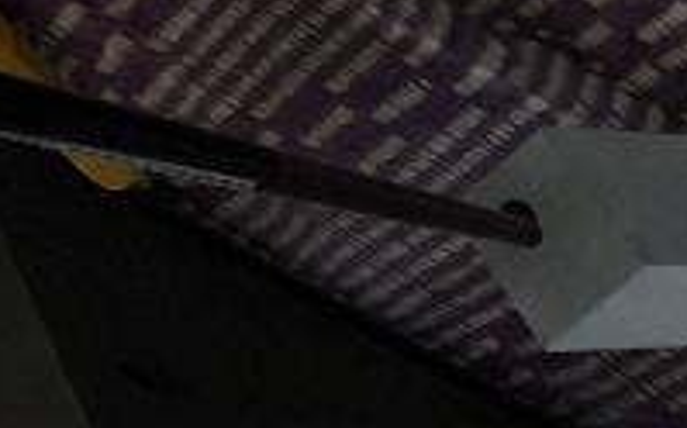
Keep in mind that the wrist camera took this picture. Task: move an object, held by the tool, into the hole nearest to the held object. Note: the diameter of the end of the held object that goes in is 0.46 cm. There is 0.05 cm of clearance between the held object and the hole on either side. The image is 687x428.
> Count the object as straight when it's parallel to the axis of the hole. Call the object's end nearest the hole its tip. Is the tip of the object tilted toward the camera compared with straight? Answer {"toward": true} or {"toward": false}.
{"toward": false}
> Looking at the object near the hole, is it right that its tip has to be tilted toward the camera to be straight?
Yes
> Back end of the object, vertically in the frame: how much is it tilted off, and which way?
7°, up
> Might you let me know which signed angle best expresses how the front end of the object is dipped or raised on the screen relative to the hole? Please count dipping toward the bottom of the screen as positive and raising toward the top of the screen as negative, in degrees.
+7°
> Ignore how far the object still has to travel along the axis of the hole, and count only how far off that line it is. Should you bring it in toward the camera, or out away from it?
Out away from it
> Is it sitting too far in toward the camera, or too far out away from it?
Too far in toward the camera
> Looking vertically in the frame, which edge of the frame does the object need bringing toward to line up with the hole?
The top edge
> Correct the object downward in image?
No
